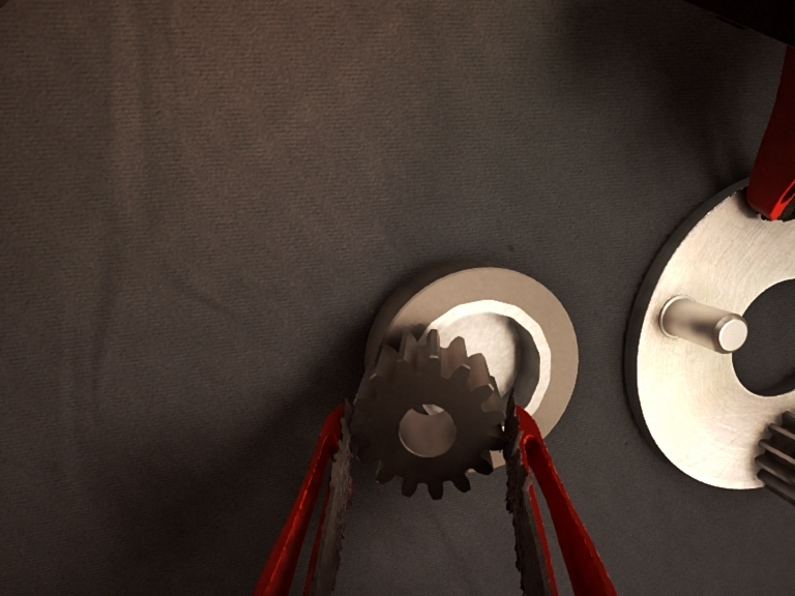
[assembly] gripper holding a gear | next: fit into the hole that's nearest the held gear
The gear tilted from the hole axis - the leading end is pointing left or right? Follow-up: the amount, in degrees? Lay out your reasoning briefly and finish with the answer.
Leading end at (428, 392)
20 mm back along its center line: (427, 421)
If it were straight, that would be at (447, 420)
The difference has a component of 19.4 px left
At about 3.46 px/mm, that's 19.4 / 3.46 = 5.6 mm
Its tail end leans asin(5.6 / 20) = 16° that way, so its leading end points right
Answer: Right, 16°

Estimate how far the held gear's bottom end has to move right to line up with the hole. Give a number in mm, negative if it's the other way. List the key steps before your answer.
Leading end at (428, 392), hole at (480, 375)
Gap along the axis ≈ 6.8 mm
Pushed straight in, it lands at (423, 384)
Its miss has a component of 57.7 px left
Scale that way ≈ 2.87 px/mm
Offset = 57.7 / 2.87 = 20.1 mm
Answer: +20.1

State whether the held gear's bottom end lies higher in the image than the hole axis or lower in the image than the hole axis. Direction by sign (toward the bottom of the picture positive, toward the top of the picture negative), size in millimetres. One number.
+1.7

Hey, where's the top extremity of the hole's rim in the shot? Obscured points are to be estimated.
(483, 311)

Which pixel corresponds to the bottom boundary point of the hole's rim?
(478, 435)

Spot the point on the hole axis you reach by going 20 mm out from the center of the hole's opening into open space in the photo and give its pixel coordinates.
(505, 399)

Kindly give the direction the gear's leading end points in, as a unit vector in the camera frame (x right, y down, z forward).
[0.07, -0.22, 0.97]
